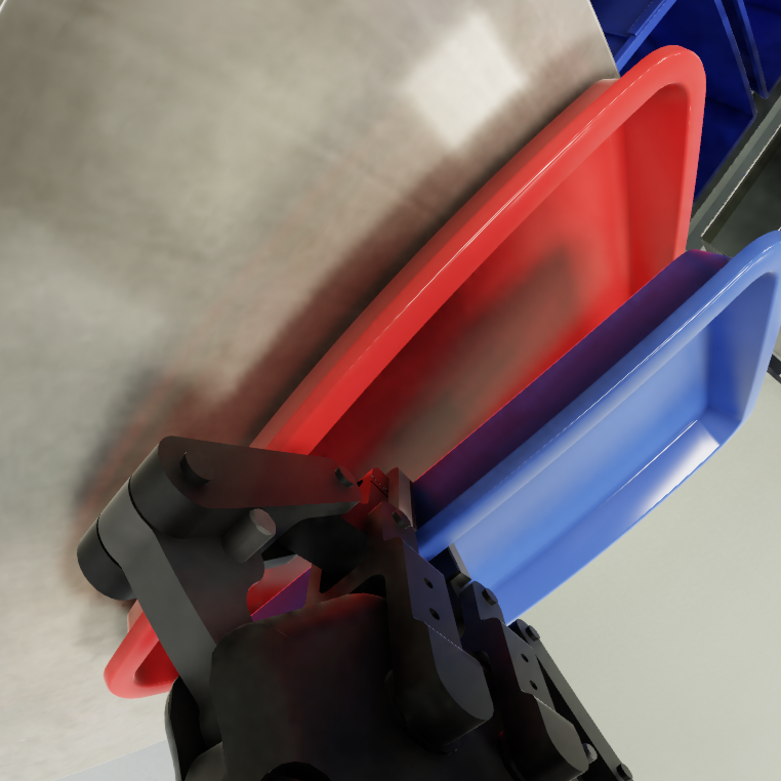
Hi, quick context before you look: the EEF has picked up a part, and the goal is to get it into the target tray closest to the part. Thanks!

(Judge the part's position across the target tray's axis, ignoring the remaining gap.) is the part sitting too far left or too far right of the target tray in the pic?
too far right

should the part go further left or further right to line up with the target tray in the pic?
further left

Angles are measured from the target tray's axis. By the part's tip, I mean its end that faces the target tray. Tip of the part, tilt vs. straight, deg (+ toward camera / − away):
-7°

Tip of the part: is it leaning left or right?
Right.

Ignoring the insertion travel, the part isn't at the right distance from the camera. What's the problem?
It's too far from the camera.

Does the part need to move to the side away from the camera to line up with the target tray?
No

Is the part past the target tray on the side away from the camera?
Yes
